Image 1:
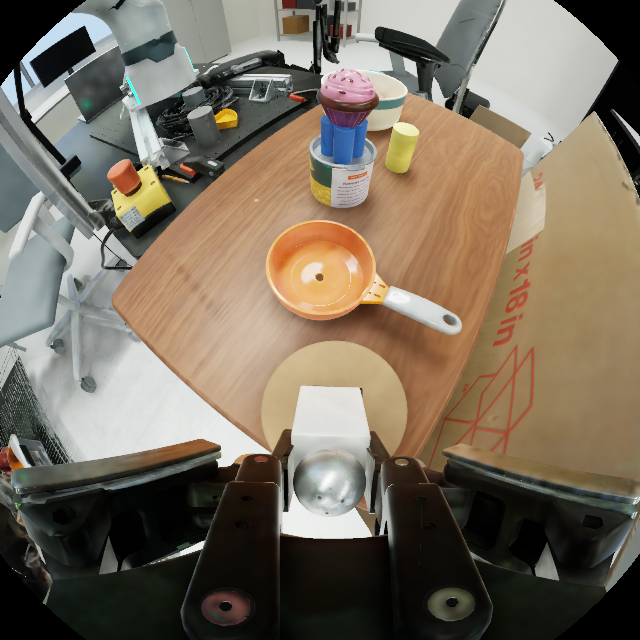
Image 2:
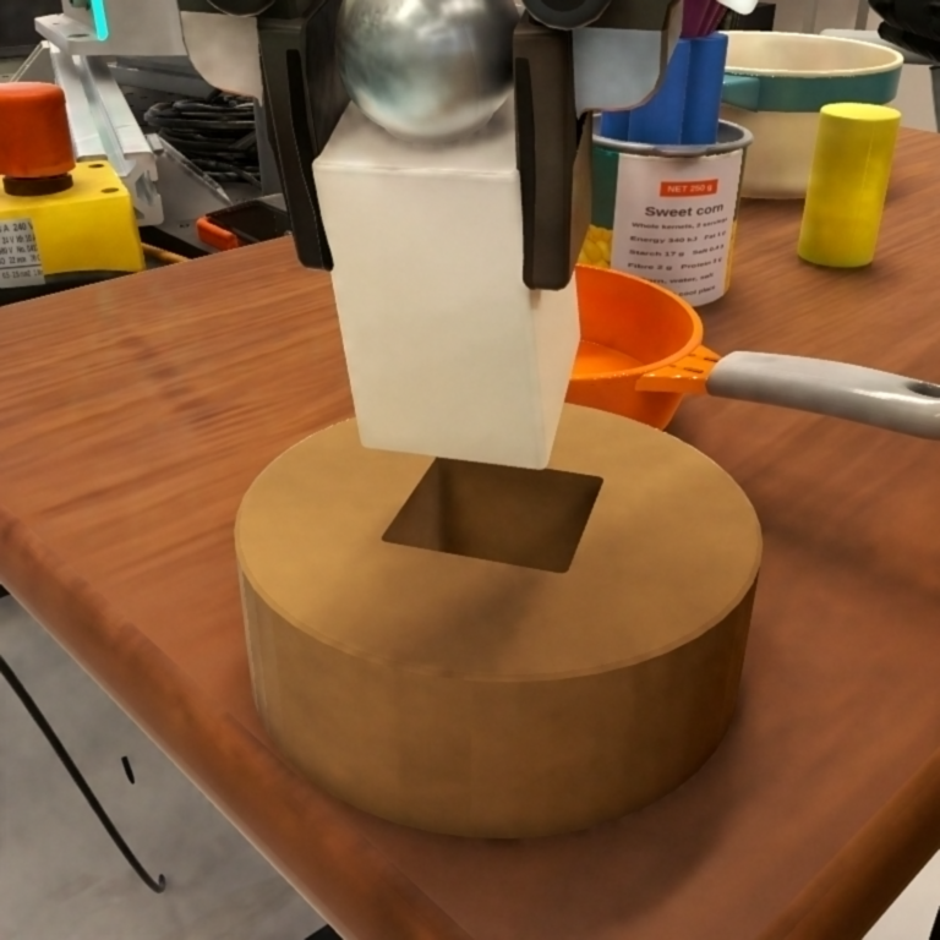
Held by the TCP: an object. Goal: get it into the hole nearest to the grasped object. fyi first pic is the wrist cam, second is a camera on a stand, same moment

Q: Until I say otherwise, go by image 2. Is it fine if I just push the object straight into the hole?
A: No. Swing the object's rear end 5.5° right and 20.2° to the far side, pivoting on its leading end. Turn it 2.3° clockwise, as seen from its rear end. Move the object 5 mm right and 1 mm to the near side. Then guide it straight in.
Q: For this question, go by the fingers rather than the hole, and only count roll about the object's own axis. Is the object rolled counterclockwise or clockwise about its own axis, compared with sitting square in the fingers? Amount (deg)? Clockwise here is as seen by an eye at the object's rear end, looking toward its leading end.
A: 0.0°
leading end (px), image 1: [329, 414]
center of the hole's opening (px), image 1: [335, 412]
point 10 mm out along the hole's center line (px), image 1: [336, 413]
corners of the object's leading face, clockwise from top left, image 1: [300, 385], [360, 386], [356, 440], [299, 438]
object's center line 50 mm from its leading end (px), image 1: [329, 458]
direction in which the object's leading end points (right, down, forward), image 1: [0.03, -0.04, 1.00]
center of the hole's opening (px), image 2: [497, 507]
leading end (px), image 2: [474, 391]
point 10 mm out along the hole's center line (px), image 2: [498, 462]
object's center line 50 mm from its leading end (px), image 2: [443, 155]
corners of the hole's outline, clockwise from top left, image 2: [440, 451], [604, 477], [566, 574], [378, 540]
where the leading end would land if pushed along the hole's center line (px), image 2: [473, 505]
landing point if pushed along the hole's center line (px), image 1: [328, 413]
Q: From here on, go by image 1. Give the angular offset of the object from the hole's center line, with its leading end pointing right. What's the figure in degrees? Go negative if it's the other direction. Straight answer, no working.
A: 1.5
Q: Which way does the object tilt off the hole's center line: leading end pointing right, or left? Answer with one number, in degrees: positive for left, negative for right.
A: -1.5
